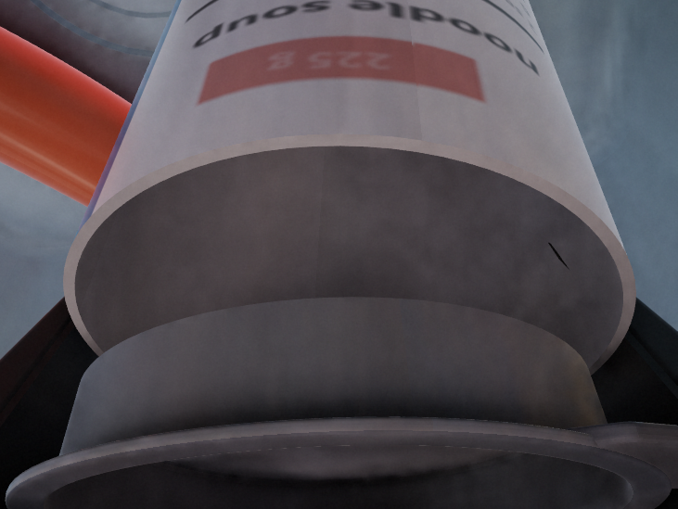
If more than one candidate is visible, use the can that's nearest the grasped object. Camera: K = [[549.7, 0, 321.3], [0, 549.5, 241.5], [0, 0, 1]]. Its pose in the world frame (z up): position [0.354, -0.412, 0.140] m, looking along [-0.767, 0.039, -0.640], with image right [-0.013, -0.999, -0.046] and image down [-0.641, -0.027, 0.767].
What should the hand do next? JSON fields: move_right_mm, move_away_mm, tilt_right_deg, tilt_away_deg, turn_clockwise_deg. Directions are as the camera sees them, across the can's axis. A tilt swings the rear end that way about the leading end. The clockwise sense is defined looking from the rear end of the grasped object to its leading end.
{"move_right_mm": 0.7, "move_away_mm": -8.9, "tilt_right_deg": -4, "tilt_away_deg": -4, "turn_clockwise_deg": 0}
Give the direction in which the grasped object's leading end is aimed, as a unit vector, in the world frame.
[0.07, 0.06, -1.00]
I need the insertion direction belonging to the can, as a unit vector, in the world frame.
[0.00, 0.00, -1.00]
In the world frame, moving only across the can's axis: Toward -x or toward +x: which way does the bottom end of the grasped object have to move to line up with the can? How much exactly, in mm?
+x, 8.8 mm
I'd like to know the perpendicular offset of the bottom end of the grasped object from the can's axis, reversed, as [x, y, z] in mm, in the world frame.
[8.8, -0.7, 0.0]
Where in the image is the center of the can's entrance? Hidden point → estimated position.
(341, 344)
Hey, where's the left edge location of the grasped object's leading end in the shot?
(93, 423)
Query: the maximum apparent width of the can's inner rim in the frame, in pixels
550 px
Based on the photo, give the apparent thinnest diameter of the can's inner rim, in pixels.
291 px
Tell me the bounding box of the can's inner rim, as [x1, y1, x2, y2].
[76, 146, 625, 438]
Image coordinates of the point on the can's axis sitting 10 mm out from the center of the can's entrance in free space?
(339, 428)
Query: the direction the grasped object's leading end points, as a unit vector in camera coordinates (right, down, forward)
[-0.02, -0.81, 0.59]
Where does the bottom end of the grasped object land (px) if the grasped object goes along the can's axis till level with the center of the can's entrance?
(335, 378)
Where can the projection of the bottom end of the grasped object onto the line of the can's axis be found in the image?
(340, 385)
